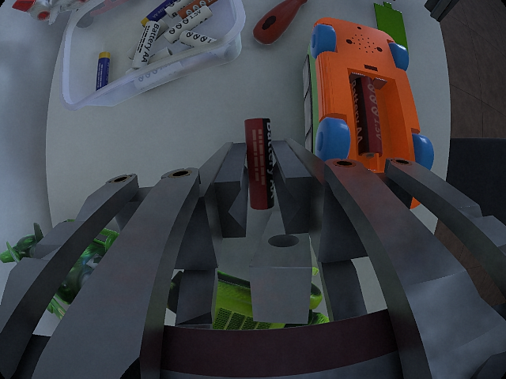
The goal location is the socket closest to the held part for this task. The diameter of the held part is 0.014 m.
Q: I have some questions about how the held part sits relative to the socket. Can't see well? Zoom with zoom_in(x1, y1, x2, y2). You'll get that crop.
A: zoom_in(150, 120, 330, 300)
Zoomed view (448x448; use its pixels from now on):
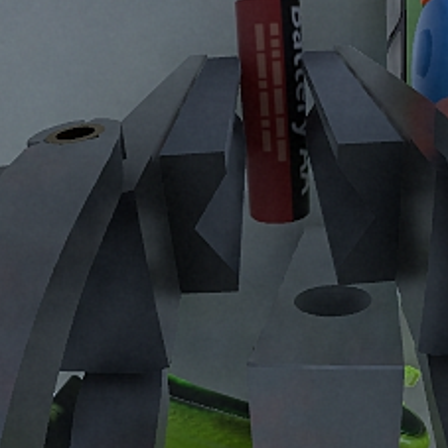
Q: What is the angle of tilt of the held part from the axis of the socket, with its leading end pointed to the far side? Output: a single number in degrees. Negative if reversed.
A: 4
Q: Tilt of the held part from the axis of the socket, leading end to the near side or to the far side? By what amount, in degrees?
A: Far side, 4°
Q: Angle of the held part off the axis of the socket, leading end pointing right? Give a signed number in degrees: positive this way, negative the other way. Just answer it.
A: 0
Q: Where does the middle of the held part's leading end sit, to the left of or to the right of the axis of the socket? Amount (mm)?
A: Left, 12 mm
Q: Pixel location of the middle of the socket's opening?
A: (332, 299)
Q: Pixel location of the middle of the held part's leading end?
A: (280, 219)
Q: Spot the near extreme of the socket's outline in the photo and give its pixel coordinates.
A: (335, 316)
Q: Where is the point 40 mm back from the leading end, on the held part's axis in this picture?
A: (269, 43)
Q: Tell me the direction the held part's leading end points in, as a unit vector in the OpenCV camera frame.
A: [0.07, 0.97, 0.25]
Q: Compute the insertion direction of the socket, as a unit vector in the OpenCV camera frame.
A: [0.06, 0.98, 0.18]
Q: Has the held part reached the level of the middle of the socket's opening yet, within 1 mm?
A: No
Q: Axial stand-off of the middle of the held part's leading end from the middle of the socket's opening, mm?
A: 21 mm
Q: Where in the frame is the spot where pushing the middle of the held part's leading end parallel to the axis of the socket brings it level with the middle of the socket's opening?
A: (284, 301)
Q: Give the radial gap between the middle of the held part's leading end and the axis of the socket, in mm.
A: 12 mm
